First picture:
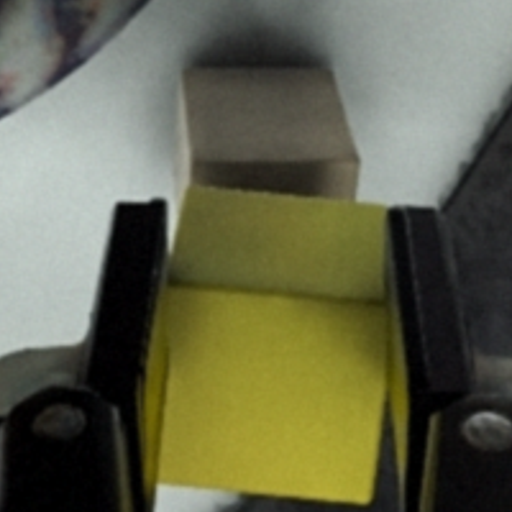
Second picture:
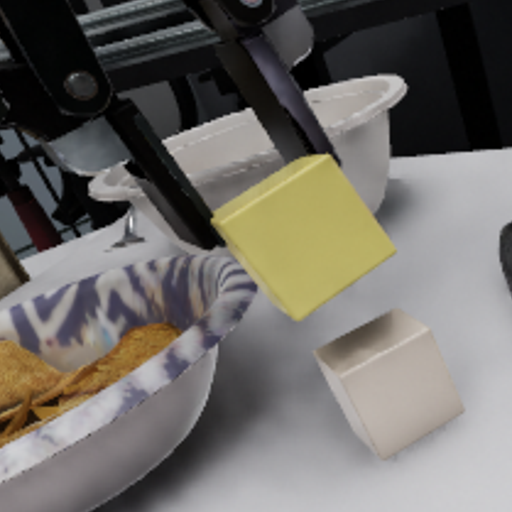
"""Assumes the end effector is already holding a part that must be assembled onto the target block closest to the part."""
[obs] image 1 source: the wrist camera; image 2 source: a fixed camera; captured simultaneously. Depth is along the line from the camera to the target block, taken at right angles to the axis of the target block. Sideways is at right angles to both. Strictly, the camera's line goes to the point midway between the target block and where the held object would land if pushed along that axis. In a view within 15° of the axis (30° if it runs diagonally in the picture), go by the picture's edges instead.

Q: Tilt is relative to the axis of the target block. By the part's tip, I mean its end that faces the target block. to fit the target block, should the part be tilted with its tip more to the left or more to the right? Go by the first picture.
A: left
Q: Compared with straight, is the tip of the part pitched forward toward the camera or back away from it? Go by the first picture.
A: The tip is pitched back away from the camera.
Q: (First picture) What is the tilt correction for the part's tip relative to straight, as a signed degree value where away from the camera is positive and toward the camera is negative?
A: -11°
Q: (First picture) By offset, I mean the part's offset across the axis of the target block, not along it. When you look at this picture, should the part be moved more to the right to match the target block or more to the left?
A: right
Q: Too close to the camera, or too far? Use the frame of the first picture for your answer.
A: Too close.
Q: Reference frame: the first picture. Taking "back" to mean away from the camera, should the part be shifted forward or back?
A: back
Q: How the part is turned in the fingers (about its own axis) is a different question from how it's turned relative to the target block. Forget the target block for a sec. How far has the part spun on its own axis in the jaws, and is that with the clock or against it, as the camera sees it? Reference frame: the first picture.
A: 6 degrees with the clock
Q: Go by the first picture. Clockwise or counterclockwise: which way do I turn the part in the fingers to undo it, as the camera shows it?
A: counterclockwise
